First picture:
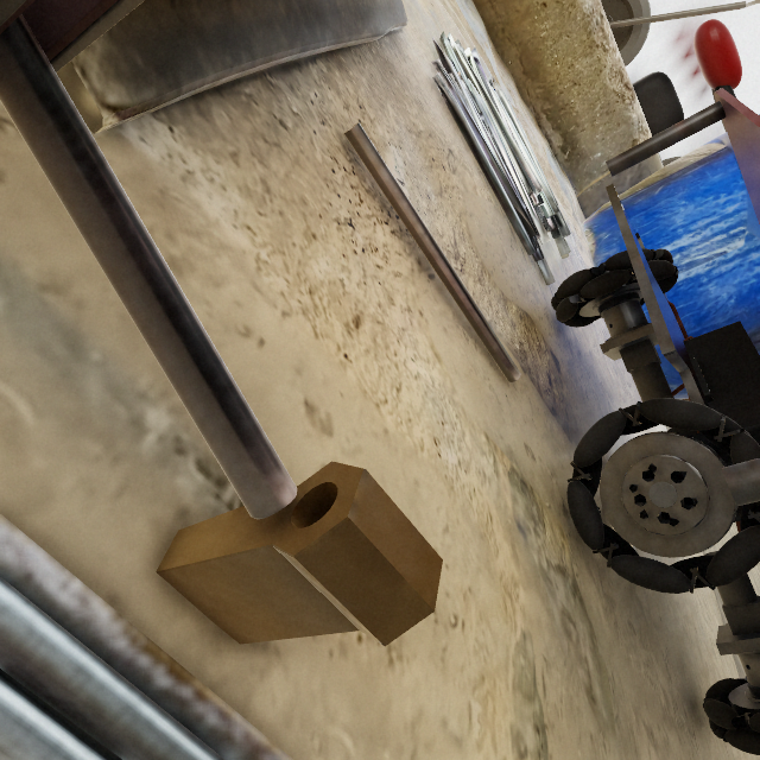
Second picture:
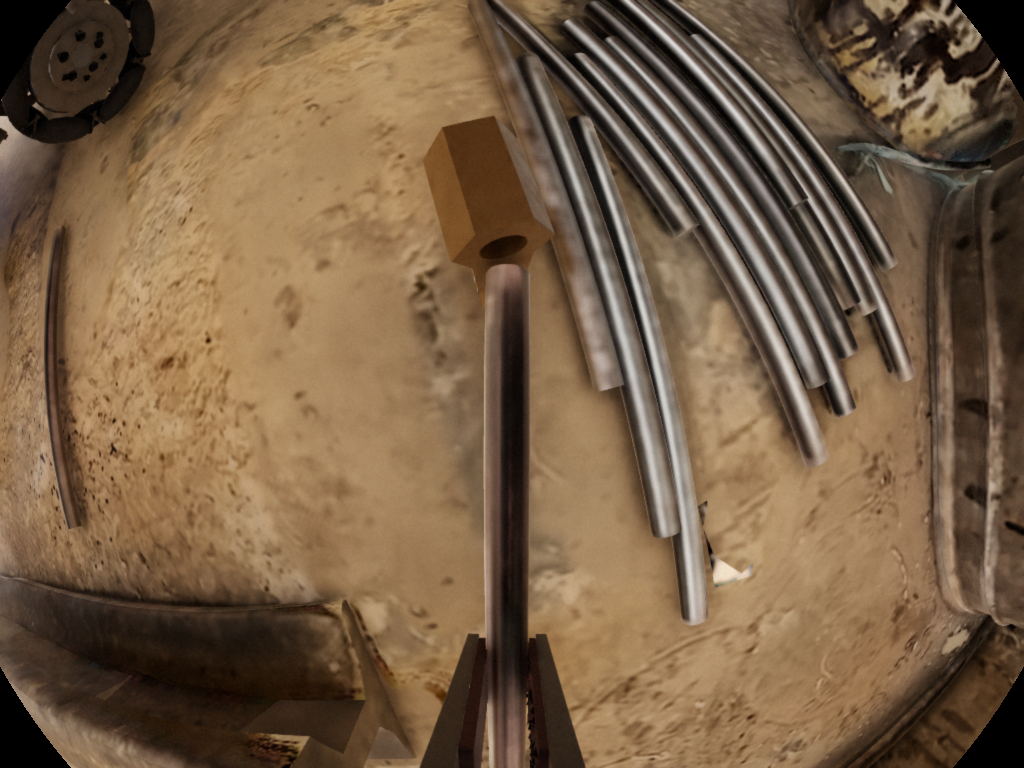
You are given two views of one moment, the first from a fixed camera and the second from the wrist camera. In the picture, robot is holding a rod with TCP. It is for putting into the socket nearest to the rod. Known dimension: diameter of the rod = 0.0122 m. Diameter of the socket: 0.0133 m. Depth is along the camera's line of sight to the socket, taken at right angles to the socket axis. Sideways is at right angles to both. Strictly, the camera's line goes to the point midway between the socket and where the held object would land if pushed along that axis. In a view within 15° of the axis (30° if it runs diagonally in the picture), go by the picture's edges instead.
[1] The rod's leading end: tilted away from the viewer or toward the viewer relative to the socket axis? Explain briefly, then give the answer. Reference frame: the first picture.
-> If it were straight, the rod would be seen about 63° from end-on
It's seen about 75° from end-on
Its tail end leans 75 - 63 = 12° away from the viewer, so its leading end points toward the viewer
Answer: toward
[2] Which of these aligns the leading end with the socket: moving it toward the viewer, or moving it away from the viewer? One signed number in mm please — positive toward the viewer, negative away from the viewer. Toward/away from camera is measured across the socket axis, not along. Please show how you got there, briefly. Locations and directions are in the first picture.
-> The first picture: leading end at [276, 505], socket at [314, 504]
The second picture: leading end at [507, 270], socket at [503, 247]
Let g be the gap along the axis, d the offset away from the first picture's camera, and s the offset to the right in the first picture
s ≈ -6.4 mm
In the first picture it looks 6.1 mm out along the axis: 0.87 g + 0.49 d + 0.01 s = 6.1
In the second picture it looks -1.0 mm across the axis (right is positive): -0.77 d - 0.64 s = -1.0
Solving: g = 3.4 mm, d = 6.6 mm
Answer: 6.6
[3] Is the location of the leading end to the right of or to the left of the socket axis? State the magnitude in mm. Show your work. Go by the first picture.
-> Leading end at [276, 505], socket at [314, 504]
Gap along the axis ≈ 3.4 mm
Pushed straight in, it lands at [285, 514]
Its miss has a component of 28.0 px to the left
Scale that way ≈ 4.4 px/mm
Offset = 28.0 / 4.4 = 6.4 mm
Answer: left, 6.4 mm
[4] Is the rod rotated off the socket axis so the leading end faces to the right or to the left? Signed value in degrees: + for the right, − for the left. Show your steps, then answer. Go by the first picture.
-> Leading end at [276, 505]
50 mm back along its center line: [164, 316]
If it were straight, that would be at [120, 346]
The difference has a component of 53.4 px to the right
At about 4.88 px/mm, that's 53.4 / 4.88 = 10.9 mm
Its tail end leans asin(10.9 / 50) = 13° that way, so its leading end points to the left
Answer: -13
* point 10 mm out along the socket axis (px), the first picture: [287, 475]
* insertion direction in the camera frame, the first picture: [0.55, 0.73, 0.41]
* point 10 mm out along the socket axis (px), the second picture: [514, 281]
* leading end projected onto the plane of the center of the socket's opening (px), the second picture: [504, 260]
